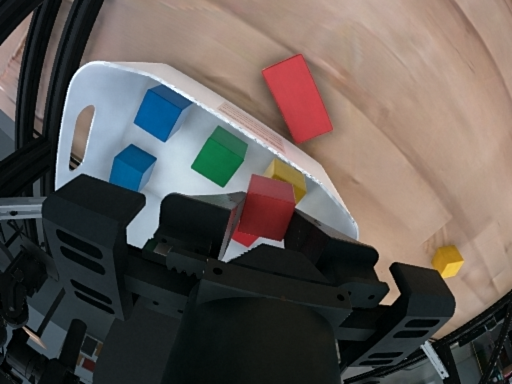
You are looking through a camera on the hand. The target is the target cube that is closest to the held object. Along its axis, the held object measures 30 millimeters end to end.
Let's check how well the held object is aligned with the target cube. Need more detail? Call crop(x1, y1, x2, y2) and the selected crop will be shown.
crop(230, 130, 360, 260)
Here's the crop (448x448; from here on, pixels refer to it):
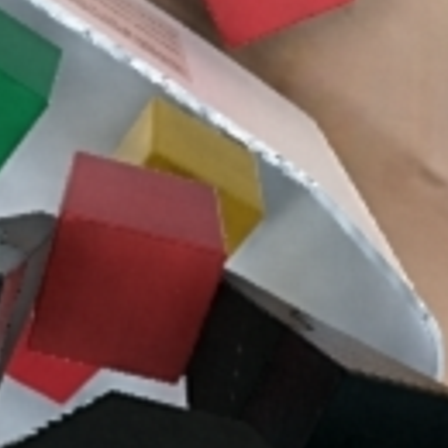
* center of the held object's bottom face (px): (127, 229)
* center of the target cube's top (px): (173, 233)
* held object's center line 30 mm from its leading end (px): (123, 306)
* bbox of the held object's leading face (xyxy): [42, 147, 217, 305]
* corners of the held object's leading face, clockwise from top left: (74, 147), (217, 184), (175, 305), (42, 272)
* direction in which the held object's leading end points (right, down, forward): [0.06, -0.44, 0.90]
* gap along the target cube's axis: 9.0 mm
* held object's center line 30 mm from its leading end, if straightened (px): (119, 322)
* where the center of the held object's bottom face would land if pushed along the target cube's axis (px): (129, 206)
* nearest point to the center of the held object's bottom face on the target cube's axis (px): (173, 256)
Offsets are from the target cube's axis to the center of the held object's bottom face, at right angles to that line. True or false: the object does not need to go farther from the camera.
False
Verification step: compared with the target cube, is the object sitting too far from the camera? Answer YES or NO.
NO
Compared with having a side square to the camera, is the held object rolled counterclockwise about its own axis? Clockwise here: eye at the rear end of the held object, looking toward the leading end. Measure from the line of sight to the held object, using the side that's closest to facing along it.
no
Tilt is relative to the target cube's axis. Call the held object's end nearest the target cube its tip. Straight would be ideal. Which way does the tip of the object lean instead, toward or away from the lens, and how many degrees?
Away from the lens, 7°
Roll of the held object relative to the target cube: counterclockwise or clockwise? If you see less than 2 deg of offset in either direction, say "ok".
counterclockwise
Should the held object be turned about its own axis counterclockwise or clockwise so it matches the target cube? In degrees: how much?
clockwise, 16 deg
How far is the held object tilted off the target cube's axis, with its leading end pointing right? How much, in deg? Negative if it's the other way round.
-1
